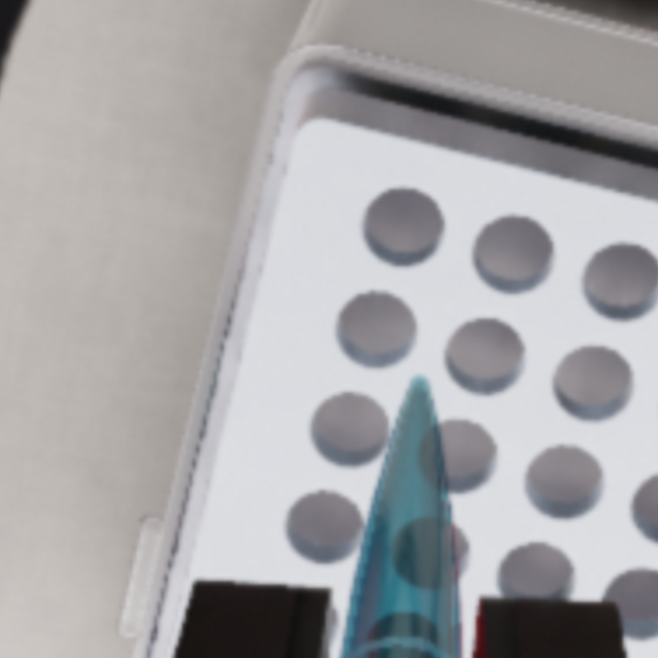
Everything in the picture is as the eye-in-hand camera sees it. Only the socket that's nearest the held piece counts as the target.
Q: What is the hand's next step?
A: Tilt the held piece's rear end 2 degrees farther from the camera, pivoting on its leading end. Move the held piece 3 mm left and 2 mm farther from the camera. Then guide it straight in.
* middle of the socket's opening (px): [403, 226]
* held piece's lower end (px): [419, 384]
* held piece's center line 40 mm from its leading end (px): [404, 611]
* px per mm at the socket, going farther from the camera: 10.2
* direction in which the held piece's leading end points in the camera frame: [0.00, -0.25, 0.97]
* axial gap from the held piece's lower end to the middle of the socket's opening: 42 mm
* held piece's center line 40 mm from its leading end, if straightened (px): [392, 636]
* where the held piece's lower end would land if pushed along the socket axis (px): [437, 213]
